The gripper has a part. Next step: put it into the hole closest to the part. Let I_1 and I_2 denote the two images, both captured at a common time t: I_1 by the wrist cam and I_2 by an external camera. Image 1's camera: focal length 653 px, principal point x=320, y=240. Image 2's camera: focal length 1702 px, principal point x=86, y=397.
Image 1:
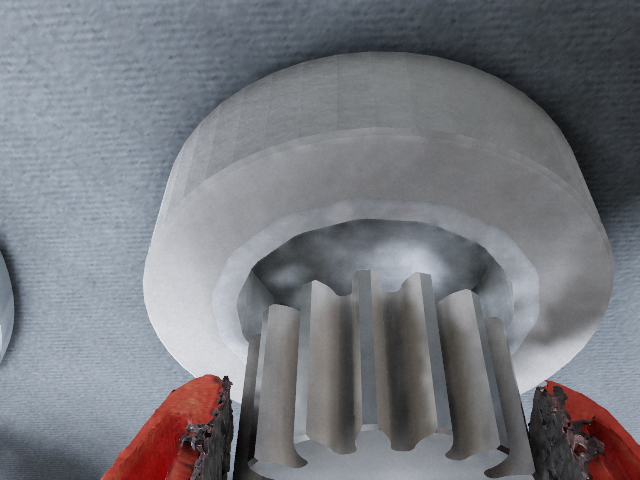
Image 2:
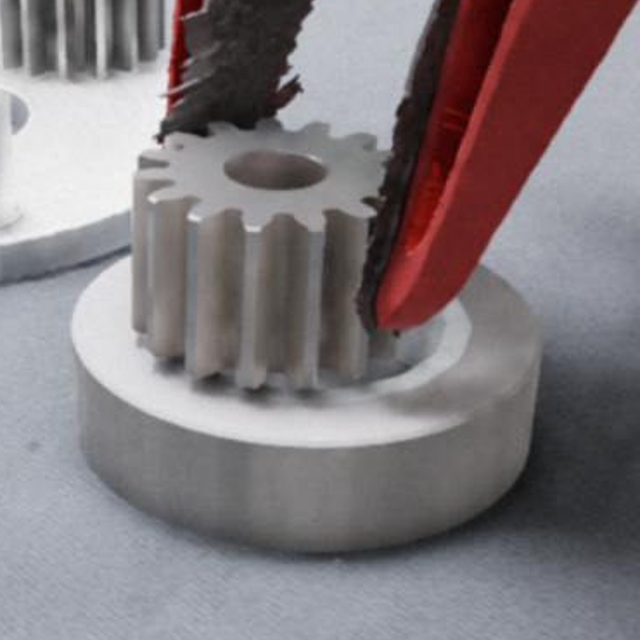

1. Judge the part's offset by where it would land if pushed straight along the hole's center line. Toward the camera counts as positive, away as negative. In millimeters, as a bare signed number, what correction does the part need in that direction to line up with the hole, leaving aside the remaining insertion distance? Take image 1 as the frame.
7.5
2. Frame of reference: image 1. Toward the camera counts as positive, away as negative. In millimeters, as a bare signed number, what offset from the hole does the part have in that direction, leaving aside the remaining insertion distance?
-7.5
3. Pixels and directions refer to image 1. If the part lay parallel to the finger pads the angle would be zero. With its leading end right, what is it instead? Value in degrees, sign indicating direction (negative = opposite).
-1
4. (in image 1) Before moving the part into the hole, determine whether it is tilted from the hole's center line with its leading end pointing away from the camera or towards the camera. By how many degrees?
away, 1°
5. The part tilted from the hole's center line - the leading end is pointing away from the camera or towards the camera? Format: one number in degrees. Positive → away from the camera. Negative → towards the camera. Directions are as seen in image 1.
1
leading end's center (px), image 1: x=376, y=354
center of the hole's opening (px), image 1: x=374, y=318
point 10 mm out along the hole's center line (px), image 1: x=377, y=371
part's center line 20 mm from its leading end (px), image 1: x=382, y=468
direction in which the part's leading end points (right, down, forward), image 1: [0.02, -0.70, 0.72]
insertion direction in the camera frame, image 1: [0.02, -0.71, 0.70]
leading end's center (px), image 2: x=268, y=323
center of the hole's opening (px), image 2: x=303, y=318
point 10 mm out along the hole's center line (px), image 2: x=306, y=261
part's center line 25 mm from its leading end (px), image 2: x=275, y=173
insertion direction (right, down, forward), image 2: [0.03, 0.86, 0.52]
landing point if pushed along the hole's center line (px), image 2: x=268, y=333
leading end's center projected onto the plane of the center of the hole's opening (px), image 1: x=375, y=345
